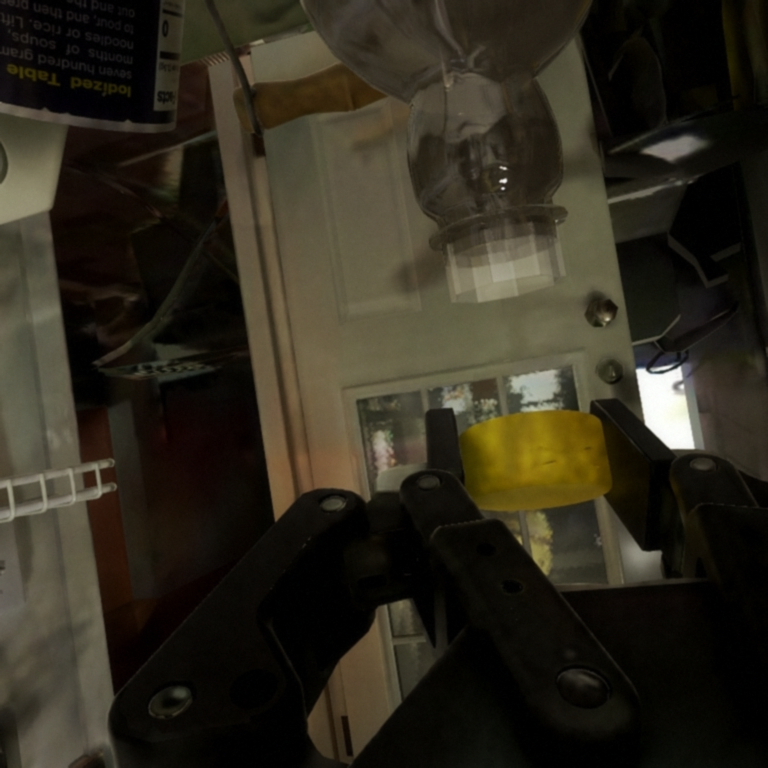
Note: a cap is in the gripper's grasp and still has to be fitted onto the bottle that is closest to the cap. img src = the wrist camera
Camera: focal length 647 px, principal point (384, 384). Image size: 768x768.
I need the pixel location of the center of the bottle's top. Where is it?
(507, 290)
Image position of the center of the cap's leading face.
(528, 432)
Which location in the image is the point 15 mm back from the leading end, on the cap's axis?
(537, 493)
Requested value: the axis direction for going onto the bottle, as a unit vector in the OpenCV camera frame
[-0.15, -0.99, 0.05]
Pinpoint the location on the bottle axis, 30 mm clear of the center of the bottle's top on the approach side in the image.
(527, 408)
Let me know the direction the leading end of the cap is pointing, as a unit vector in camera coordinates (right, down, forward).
[-0.06, -0.93, 0.36]
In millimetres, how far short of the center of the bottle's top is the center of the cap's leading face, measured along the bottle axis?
35.7 mm
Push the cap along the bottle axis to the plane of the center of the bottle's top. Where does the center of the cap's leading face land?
(504, 289)
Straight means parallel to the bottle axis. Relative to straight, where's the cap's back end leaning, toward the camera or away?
It's leaning toward the camera.
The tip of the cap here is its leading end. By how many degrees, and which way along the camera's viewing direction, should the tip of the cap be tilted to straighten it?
19° toward the camera
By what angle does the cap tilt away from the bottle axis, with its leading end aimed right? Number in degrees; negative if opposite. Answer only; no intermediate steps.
1
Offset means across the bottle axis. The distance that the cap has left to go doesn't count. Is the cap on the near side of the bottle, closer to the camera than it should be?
Yes
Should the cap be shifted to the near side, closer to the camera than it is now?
No
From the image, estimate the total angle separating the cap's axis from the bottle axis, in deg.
19°
